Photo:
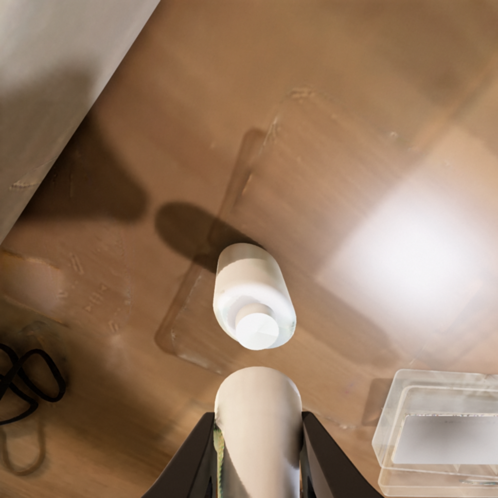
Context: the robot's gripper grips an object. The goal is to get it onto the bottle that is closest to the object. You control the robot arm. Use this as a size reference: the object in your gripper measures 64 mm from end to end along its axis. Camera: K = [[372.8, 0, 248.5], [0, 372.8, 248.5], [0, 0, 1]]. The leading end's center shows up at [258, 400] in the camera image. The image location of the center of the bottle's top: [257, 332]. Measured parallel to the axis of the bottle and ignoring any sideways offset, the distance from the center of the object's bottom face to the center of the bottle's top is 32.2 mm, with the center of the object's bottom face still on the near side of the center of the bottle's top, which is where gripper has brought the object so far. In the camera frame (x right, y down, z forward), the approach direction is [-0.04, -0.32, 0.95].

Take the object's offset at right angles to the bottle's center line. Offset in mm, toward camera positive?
-2.6 mm

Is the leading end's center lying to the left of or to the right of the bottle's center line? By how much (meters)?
0.0019 m left

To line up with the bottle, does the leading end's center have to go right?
yes

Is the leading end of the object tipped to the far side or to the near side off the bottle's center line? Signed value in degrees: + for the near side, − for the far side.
0.3

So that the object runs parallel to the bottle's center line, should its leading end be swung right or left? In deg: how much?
4.0° left

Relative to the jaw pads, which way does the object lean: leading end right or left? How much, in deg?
1.5° right

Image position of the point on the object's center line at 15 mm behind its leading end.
[257, 443]

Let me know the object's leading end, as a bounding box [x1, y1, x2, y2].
[216, 365, 300, 432]

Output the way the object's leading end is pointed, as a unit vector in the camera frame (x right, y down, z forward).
[0.03, -0.33, 0.94]

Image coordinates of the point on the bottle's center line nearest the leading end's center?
[264, 392]

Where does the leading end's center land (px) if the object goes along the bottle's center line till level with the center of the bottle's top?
[252, 338]
